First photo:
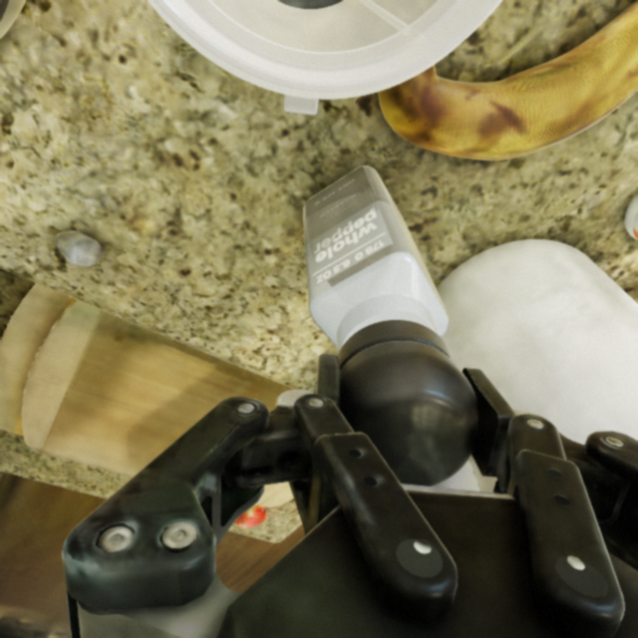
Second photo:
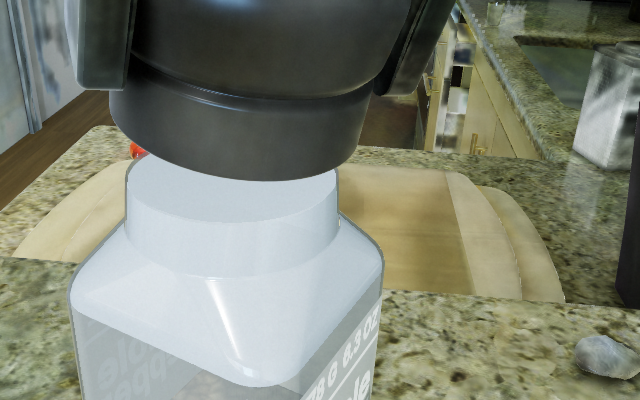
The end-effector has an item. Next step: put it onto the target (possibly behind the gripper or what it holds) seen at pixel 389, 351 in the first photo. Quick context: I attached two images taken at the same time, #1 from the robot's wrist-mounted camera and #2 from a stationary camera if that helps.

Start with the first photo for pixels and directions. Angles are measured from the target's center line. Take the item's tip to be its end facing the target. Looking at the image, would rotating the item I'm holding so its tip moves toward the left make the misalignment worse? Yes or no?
No
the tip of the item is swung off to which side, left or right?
right
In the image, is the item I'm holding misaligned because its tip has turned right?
Yes
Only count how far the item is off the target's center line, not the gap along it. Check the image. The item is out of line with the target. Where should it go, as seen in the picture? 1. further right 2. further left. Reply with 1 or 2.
1
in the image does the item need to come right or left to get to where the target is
right
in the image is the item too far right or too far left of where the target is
too far left
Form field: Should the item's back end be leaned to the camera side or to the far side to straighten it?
The back end should be leaned 9° to the far side.
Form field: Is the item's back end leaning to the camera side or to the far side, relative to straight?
The back end leans 9° to the camera side.
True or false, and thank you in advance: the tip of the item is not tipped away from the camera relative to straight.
False
